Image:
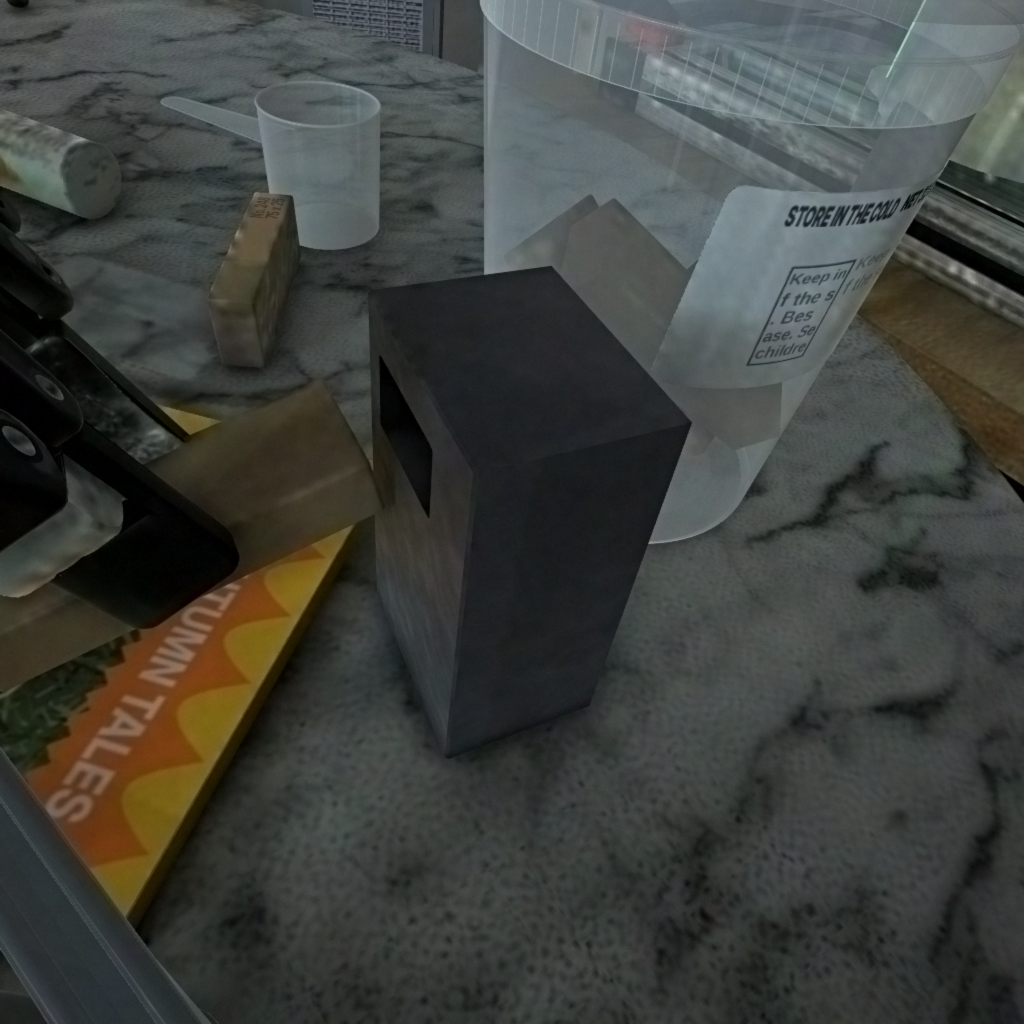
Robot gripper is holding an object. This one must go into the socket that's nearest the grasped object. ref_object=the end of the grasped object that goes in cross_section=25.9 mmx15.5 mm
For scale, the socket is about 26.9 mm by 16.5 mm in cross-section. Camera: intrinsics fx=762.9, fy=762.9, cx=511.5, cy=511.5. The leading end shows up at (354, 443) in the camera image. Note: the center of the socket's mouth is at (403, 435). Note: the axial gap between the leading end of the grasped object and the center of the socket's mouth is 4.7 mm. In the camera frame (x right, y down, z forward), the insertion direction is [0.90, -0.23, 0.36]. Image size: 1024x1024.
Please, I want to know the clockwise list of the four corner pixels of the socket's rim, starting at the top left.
(379, 352), (432, 449), (429, 521), (380, 424)

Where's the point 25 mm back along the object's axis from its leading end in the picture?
(233, 495)

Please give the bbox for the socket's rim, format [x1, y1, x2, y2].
[379, 352, 432, 521]

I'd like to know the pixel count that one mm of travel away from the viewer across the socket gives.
1.5

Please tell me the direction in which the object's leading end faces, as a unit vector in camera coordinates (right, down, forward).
[0.88, -0.42, 0.22]

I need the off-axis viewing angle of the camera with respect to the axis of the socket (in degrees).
75

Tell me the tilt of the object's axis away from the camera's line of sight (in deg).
86

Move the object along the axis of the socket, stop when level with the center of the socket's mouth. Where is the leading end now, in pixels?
(377, 438)

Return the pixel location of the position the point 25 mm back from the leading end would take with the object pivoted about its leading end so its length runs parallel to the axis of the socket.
(223, 470)

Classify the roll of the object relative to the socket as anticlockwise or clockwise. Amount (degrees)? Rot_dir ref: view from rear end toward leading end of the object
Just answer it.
4° clockwise

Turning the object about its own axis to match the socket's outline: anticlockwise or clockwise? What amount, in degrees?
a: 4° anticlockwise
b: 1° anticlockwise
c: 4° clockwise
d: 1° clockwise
a

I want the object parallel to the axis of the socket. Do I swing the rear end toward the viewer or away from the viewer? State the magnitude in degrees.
7° toward

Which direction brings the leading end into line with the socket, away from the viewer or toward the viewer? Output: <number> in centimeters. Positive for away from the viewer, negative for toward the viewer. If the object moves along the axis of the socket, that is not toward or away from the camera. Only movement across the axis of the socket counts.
-2.1

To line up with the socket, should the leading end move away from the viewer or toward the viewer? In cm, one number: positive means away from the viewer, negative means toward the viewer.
-2.1

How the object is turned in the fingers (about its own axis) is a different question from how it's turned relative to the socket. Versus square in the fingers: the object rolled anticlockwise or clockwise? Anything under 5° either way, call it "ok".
Clockwise

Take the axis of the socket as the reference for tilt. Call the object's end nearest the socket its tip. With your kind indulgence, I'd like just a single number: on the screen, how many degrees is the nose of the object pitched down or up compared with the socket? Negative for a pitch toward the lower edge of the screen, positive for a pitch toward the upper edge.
+12°

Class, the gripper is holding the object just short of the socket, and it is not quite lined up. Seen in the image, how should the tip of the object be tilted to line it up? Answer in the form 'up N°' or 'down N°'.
down 12°
